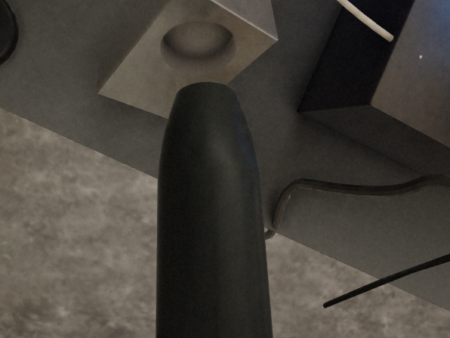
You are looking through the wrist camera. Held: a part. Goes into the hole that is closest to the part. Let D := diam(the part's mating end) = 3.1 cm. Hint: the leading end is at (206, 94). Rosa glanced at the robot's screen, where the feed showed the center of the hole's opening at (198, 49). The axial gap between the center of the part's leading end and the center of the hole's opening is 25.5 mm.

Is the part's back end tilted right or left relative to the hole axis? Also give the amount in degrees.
Left, 1.7°

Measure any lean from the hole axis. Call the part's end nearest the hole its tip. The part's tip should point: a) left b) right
a

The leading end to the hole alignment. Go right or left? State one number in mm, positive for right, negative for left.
-1.9

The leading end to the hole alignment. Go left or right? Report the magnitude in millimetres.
Left, 1.9 mm

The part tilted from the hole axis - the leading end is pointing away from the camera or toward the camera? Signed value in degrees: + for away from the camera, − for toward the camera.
-10.0

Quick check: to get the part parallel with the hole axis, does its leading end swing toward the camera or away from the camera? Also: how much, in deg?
Away, 10.0°
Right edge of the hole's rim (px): (236, 47)
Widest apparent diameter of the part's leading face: 61 px
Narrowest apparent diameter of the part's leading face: 29 px
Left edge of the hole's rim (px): (160, 51)
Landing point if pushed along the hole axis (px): (202, 48)
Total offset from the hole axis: 2.0 mm
